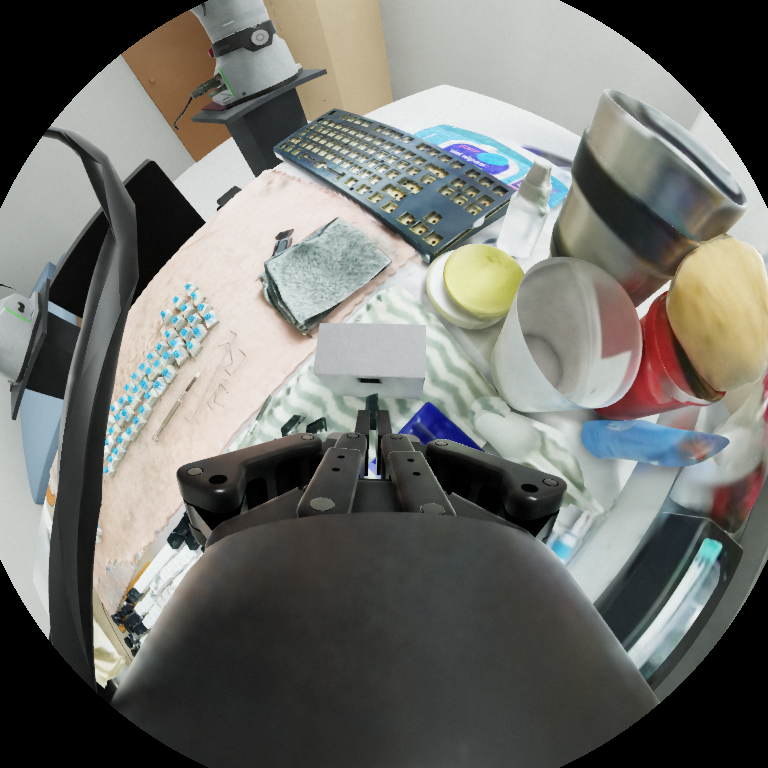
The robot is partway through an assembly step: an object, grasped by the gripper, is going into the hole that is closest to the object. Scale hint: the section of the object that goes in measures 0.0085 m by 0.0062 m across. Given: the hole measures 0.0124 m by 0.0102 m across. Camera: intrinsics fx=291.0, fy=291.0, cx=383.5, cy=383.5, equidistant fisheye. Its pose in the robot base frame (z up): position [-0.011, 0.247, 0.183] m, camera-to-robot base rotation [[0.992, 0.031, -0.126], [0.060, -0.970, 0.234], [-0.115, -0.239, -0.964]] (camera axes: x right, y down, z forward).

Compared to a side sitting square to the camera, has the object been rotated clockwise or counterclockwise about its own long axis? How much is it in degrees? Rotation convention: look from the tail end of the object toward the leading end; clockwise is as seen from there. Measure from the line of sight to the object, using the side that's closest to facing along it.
Unclear from this view: probably between 12 degrees clockwise and 21 degrees counterclockwise. I'd look again from closer, or from another side.
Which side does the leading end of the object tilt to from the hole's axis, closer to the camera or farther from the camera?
Farther
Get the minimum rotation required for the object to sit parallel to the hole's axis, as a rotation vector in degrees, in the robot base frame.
[14, 0, -2]
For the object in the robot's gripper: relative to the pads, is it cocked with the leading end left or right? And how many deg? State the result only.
Right, 2 degrees
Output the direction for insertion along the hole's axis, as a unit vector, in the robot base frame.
[0.00, 1.00, 0.00]
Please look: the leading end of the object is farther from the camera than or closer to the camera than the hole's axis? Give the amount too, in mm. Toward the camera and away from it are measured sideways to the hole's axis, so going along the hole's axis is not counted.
Hard to tell from this view: probably between 2.0 mm closer and 9.0 mm farther. A closer look or another angle would help.
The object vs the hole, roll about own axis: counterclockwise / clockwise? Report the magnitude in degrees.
Can't tell exactly from this view: probably between 18 degrees clockwise and 14 degrees counterclockwise. I'd look again from closer, or from another side.
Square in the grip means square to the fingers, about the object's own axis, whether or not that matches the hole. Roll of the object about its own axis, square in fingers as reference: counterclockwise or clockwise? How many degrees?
Unclear from this view: somewhere between 18 degrees clockwise and 15 degrees counterclockwise. I'd look again from closer, or from another side.
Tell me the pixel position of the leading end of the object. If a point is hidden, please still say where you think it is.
x=374, y=395
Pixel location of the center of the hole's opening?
x=369, y=380
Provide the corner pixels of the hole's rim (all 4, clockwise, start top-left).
x=357, y=378, x=379, y=379, x=380, y=383, x=360, y=382
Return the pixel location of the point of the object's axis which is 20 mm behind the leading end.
x=371, y=427
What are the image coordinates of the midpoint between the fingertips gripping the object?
x=372, y=428
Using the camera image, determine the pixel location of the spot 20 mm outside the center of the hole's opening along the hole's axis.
x=366, y=414
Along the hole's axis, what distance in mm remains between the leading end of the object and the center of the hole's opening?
8.4 mm
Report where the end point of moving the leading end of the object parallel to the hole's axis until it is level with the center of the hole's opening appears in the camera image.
x=375, y=381
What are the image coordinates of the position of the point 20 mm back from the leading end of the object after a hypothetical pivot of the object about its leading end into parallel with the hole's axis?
x=372, y=429
